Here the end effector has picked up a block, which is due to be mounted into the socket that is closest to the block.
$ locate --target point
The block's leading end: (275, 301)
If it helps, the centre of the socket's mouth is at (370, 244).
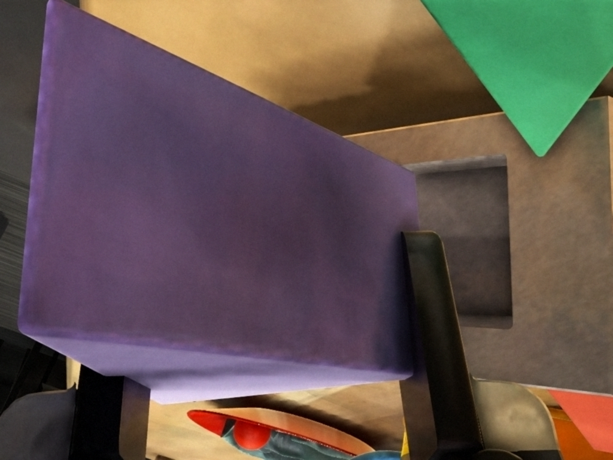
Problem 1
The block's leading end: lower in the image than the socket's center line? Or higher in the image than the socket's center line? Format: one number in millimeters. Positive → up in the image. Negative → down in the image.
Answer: -12

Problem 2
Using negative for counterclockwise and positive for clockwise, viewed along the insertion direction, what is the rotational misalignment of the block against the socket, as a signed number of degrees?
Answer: -11°

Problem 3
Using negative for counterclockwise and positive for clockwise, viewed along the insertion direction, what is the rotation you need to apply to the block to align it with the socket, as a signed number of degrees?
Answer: +11°

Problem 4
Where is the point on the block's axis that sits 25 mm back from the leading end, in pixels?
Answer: (182, 284)

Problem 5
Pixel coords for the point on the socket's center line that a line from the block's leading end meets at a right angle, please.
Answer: (264, 247)

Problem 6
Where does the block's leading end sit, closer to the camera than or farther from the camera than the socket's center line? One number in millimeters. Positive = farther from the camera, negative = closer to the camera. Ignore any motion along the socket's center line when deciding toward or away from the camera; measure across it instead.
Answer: -2

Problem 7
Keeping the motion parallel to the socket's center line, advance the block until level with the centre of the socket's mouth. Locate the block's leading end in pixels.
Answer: (381, 289)

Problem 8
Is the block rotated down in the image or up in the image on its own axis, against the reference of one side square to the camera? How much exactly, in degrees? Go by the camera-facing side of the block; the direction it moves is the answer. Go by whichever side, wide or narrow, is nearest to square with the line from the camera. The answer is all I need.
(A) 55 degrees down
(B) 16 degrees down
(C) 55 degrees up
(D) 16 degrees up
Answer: D

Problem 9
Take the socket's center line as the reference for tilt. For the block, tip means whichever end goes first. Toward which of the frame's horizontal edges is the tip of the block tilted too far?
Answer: Toward the bottom edge

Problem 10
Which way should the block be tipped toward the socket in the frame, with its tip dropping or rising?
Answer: rising

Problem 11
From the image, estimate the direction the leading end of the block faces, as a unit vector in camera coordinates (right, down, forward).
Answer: [0.66, 0.20, 0.73]
